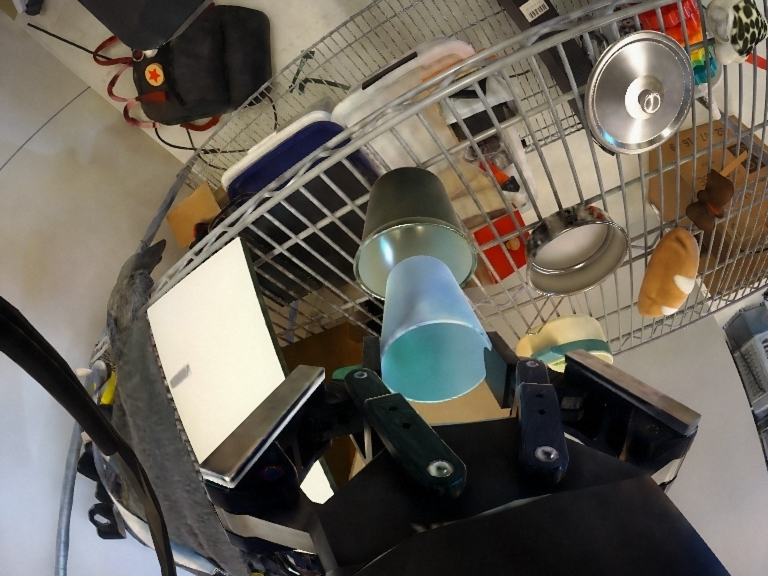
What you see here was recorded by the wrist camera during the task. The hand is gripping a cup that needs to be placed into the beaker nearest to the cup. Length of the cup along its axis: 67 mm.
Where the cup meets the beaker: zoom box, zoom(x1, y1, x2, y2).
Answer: zoom(340, 210, 590, 460)
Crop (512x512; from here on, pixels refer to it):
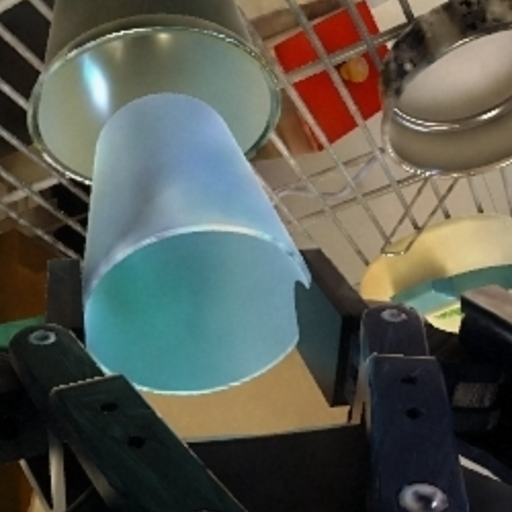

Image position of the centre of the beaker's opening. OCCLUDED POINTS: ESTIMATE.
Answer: [155, 121]

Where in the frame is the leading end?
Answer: [163, 151]

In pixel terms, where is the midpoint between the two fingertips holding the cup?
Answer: [184, 288]

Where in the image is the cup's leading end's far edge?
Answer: [170, 205]

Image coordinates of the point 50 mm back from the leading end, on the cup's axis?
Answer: [188, 265]

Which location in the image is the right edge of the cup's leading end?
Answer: [231, 142]

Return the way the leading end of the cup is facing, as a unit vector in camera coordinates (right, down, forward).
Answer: [-0.04, -0.54, 0.84]

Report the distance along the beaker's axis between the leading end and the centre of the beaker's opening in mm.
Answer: 7.6 mm

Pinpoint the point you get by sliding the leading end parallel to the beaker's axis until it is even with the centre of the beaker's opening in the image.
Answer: [161, 131]

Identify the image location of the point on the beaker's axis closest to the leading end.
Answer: [157, 142]

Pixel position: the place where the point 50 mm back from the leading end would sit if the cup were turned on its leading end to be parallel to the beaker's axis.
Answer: [179, 308]

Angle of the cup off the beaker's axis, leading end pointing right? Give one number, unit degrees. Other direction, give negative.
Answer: -3

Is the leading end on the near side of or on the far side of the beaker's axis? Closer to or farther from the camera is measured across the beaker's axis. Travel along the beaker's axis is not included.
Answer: far side

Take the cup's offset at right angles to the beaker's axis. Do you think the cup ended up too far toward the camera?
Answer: No

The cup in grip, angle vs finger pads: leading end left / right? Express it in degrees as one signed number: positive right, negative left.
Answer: 0

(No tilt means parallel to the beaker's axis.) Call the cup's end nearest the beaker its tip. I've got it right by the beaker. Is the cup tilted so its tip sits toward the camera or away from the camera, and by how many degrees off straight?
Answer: Tip away from the camera, 20°

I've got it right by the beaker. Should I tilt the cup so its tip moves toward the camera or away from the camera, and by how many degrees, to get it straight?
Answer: Tip toward the camera, 20°
